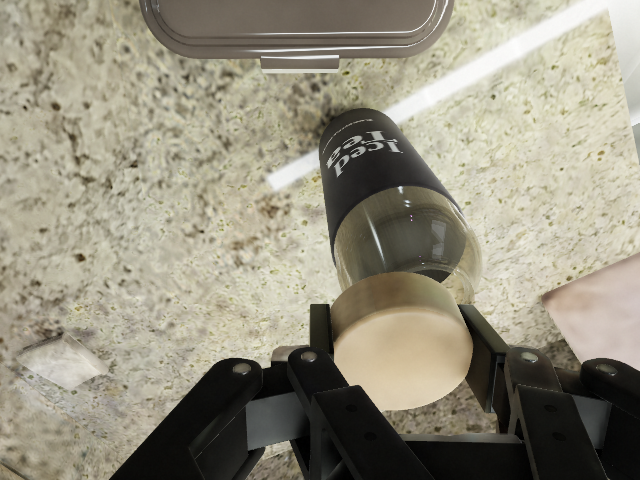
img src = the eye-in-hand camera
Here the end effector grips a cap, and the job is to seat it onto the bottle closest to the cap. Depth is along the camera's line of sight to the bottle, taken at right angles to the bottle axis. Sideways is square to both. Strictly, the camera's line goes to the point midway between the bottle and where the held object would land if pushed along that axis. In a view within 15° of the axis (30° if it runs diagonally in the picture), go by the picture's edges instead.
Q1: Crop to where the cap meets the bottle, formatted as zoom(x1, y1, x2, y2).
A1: zoom(240, 120, 530, 410)
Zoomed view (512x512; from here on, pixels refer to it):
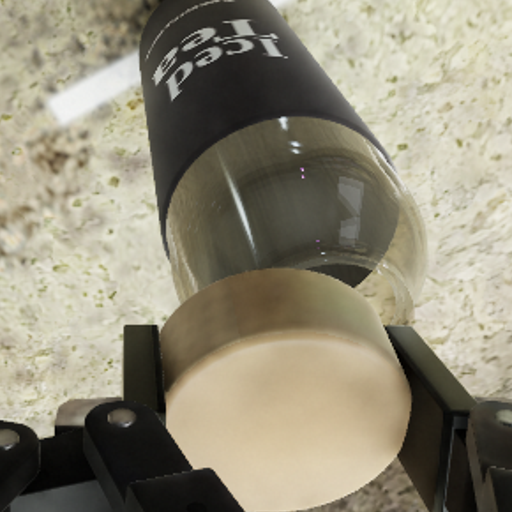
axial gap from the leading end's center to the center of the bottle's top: 12.4 mm
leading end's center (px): (266, 358)

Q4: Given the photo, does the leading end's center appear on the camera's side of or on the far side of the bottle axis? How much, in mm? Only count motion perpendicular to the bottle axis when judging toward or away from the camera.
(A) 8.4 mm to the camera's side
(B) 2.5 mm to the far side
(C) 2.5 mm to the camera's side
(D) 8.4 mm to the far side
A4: A
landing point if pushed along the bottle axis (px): (256, 322)

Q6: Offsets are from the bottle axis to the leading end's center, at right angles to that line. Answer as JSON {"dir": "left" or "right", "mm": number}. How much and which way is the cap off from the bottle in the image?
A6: {"dir": "left", "mm": 14.4}
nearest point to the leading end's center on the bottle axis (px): (340, 365)
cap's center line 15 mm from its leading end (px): (278, 409)
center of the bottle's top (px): (326, 330)
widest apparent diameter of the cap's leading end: 234 px
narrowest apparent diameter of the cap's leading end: 173 px

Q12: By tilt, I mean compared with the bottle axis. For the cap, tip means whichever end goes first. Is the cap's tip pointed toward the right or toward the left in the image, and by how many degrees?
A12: Toward the right, 2°
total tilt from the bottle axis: 3°
